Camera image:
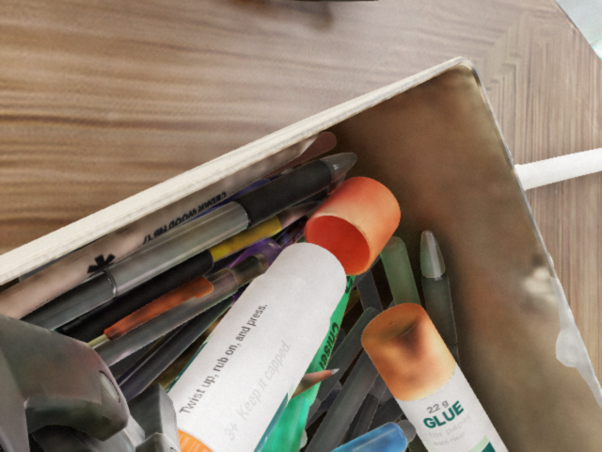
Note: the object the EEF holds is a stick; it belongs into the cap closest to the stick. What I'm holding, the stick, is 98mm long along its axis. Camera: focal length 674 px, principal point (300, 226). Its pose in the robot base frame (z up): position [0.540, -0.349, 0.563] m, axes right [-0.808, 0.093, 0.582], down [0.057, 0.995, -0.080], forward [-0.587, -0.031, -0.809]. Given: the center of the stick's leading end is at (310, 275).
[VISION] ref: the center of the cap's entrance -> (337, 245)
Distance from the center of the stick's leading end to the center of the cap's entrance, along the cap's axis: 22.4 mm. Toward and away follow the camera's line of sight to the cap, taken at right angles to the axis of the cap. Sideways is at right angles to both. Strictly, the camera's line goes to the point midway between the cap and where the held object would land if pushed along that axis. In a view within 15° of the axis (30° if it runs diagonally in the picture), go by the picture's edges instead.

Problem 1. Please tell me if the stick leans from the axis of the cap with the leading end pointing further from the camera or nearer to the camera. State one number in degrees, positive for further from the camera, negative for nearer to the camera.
10
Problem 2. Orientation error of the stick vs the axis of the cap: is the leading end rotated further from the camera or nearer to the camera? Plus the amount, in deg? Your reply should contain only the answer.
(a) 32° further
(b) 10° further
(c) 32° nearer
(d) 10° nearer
b
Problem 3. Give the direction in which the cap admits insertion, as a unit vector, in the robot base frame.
[-0.82, -0.52, -0.22]
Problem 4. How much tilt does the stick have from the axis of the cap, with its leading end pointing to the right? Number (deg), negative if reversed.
-3
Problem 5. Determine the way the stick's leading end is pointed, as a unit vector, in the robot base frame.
[-0.79, -0.46, -0.40]
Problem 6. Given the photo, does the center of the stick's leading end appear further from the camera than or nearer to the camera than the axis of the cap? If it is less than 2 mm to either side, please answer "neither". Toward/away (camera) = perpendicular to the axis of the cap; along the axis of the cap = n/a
nearer
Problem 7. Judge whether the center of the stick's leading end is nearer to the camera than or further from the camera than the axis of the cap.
nearer
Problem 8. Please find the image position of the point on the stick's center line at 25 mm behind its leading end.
(279, 322)
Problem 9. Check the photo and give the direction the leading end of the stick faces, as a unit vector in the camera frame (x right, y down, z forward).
[0.37, -0.47, 0.80]
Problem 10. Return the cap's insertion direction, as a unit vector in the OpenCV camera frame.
[0.49, -0.55, 0.68]
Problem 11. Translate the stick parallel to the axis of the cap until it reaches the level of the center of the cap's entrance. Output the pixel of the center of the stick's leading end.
(342, 235)
